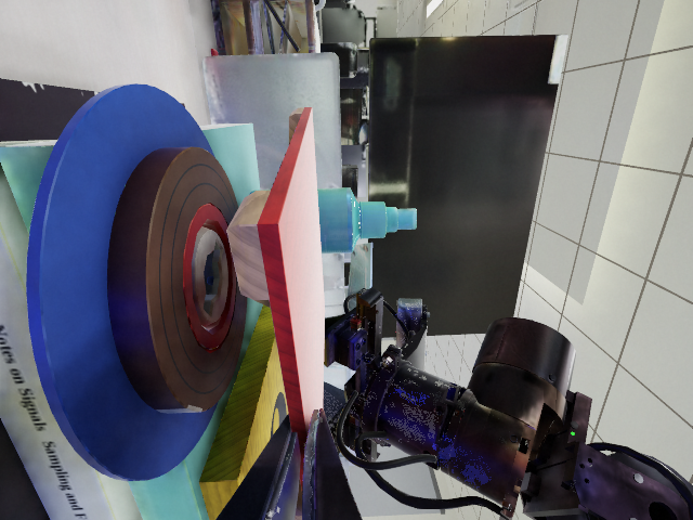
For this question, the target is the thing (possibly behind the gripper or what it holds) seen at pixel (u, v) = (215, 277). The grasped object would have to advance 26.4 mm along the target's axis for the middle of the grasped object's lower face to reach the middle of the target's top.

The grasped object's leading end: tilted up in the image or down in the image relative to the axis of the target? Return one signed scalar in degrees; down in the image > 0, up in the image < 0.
0
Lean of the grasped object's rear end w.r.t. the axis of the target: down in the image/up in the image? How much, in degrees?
0°
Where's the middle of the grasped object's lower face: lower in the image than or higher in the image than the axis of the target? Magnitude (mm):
lower, 8 mm
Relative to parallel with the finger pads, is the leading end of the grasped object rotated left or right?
left
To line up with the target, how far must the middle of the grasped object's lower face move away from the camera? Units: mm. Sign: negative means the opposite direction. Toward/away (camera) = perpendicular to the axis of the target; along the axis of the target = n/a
-19
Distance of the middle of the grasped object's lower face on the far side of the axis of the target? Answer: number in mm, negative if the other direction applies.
19
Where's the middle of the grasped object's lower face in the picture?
(292, 293)
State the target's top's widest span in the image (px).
263 px
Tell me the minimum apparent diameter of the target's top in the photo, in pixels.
100 px
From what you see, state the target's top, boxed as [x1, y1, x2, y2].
[147, 148, 247, 412]
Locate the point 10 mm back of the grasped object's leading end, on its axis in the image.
(315, 292)
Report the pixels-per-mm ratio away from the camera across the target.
0.9
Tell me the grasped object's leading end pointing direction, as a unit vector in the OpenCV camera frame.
[-1.00, 0.03, -0.02]
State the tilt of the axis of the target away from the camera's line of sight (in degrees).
71°
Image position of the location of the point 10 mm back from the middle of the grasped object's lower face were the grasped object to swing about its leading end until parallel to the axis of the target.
(315, 292)
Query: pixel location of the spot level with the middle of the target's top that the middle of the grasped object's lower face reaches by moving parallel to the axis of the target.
(231, 295)
